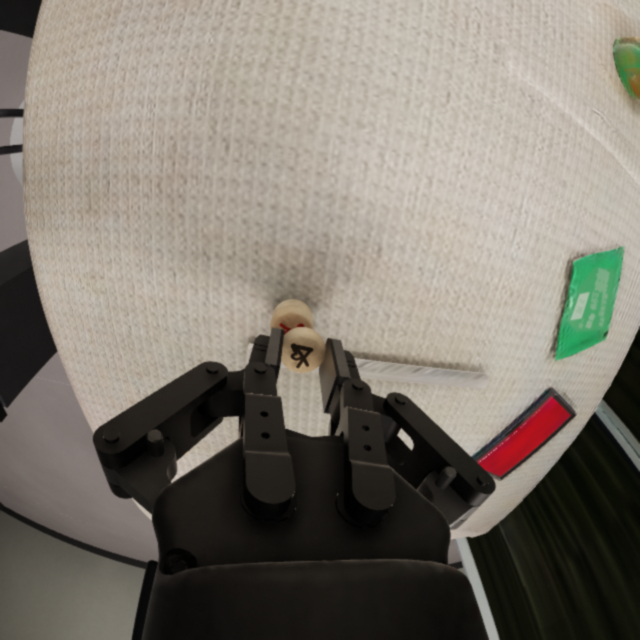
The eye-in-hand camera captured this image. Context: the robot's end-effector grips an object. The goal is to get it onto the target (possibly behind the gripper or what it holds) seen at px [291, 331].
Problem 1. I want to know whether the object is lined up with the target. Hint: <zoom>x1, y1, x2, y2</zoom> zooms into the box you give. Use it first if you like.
<zoom>260, 300, 370, 410</zoom>
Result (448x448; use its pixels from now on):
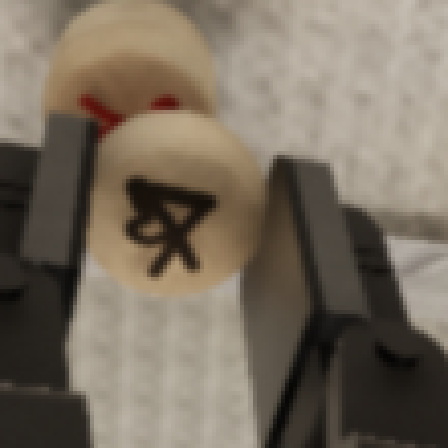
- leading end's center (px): (171, 182)
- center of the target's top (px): (128, 126)
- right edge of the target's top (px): (212, 128)
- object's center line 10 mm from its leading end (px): (171, 222)
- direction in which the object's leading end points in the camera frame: [-0.06, -0.45, 0.89]
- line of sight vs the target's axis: 30 degrees
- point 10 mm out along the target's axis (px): (126, 164)
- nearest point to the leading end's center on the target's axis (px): (127, 158)
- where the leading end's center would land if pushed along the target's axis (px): (171, 149)

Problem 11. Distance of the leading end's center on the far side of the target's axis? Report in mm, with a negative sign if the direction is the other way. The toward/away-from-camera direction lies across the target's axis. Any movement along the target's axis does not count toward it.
+4

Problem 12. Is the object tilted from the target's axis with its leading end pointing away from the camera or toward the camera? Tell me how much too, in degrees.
away, 2 degrees

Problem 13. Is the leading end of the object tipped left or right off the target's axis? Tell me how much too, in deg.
0 degrees
